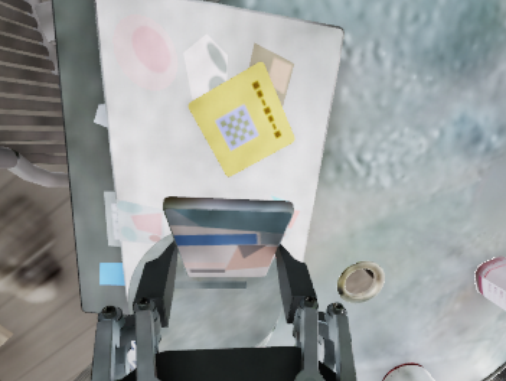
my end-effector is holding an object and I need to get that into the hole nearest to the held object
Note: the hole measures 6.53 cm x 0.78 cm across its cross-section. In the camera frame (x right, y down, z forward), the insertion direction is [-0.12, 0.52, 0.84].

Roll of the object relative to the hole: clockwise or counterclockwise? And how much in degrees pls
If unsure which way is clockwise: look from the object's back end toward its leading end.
1 degree counterclockwise

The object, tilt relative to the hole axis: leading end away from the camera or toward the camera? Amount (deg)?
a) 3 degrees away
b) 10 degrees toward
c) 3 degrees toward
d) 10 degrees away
d

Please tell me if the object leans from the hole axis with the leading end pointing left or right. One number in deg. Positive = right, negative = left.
0
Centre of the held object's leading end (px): x=227, y=273
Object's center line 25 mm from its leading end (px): x=227, y=262
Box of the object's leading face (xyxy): [188, 269, 264, 277]

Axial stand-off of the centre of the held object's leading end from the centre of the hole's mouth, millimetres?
Can't tell exactly from this far: about 17 to 44 mm. A closer look would settle it.
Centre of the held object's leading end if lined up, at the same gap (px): x=208, y=272
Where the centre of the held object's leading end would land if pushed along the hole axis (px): x=227, y=285
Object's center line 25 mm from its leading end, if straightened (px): x=227, y=257
